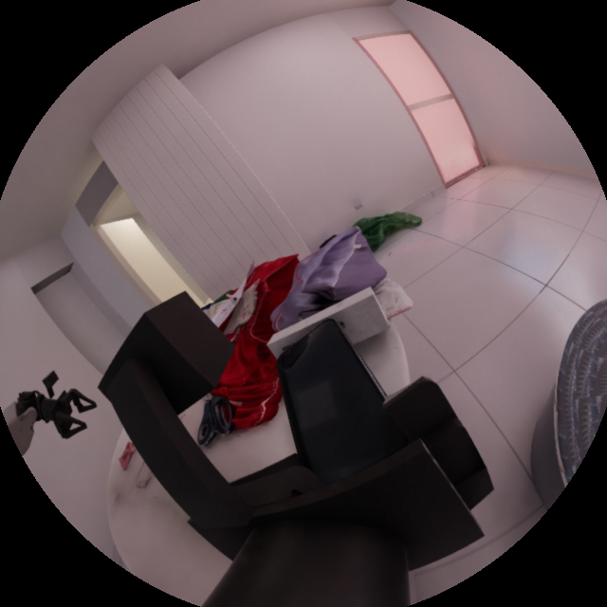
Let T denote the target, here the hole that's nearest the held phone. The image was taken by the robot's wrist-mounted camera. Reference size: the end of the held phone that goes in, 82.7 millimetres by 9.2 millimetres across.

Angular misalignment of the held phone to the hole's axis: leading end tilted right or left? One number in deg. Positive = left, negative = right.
26
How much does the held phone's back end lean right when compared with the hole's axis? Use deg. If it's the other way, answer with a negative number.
26
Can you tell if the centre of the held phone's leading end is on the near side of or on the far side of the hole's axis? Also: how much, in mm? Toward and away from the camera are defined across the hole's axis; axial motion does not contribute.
near side, 6 mm
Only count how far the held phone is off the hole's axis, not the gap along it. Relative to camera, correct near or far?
Far
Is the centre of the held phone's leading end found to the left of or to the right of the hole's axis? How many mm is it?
left, 9 mm
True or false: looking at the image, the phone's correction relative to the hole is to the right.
True
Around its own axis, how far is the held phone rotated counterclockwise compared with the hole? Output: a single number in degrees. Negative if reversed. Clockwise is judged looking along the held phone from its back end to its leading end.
6
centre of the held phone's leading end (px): [304, 338]
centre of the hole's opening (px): [312, 339]
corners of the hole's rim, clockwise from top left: [281, 348], [342, 320], [346, 328], [285, 355]
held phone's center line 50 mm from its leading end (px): [316, 369]
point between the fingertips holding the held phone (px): [344, 435]
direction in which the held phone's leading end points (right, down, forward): [-0.24, -0.47, 0.85]
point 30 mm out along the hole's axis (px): [308, 353]
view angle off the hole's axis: 31°
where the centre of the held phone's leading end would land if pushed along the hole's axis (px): [306, 332]
